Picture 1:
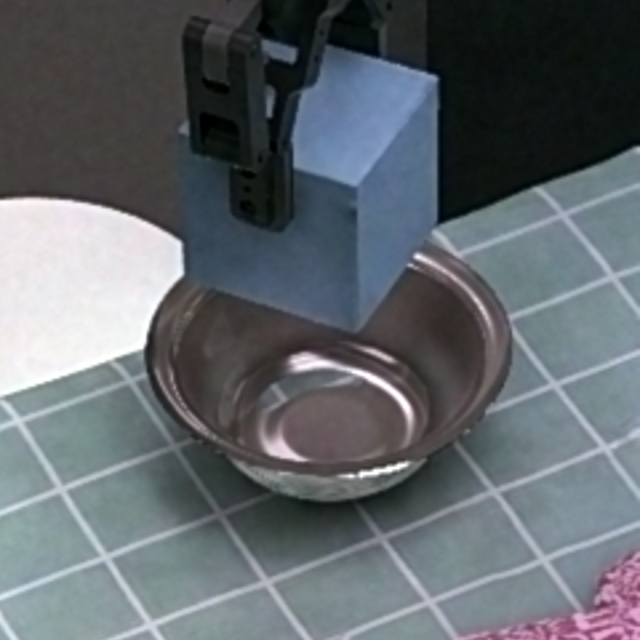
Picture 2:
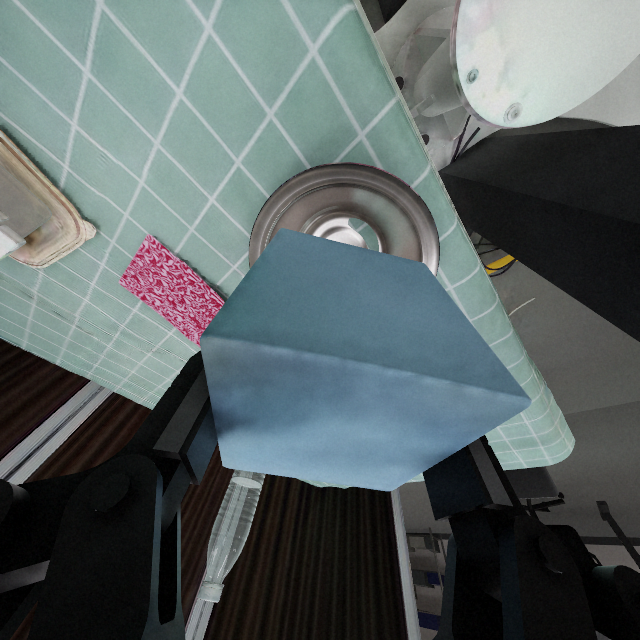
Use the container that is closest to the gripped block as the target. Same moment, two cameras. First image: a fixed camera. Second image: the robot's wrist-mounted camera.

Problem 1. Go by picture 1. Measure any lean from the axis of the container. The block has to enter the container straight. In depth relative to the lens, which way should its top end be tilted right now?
Toward the lens

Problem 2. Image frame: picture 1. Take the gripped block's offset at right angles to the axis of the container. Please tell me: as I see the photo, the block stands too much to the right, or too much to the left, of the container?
Too much to the left

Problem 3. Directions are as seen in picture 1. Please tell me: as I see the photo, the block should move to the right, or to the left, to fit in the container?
To the right

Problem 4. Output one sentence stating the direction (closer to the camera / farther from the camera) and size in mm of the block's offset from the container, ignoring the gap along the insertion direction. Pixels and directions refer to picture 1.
The block is 1.1 mm farther from the camera.
